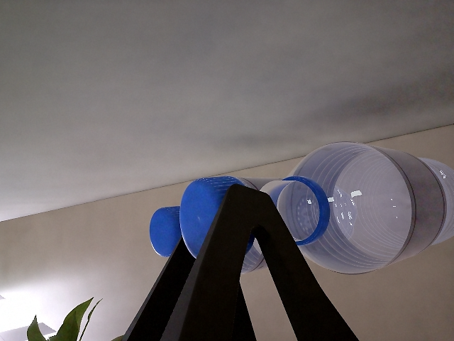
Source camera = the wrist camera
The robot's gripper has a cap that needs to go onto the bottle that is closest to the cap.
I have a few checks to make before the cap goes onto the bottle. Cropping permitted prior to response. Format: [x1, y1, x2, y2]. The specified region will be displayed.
[160, 130, 340, 310]
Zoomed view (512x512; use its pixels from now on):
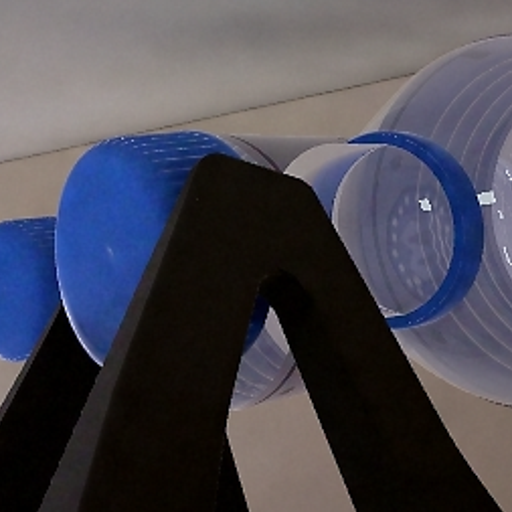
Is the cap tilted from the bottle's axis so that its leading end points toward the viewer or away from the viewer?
Toward
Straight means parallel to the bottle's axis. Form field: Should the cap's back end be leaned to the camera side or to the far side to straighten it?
The back end should be leaned 8° to the camera side.
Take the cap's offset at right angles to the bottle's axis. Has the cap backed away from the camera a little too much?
Yes
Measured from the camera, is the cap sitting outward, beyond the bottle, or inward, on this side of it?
Outward
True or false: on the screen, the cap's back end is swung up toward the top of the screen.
False
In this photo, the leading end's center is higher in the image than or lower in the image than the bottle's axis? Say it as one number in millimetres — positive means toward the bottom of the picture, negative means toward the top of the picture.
1
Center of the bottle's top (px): (334, 233)
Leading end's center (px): (198, 248)
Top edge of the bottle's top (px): (325, 143)
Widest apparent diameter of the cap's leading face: 239 px
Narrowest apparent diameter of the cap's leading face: 138 px
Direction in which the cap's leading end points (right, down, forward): [0.81, -0.02, 0.58]
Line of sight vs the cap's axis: 54°
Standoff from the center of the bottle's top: 25 mm
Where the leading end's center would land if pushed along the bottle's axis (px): (325, 237)
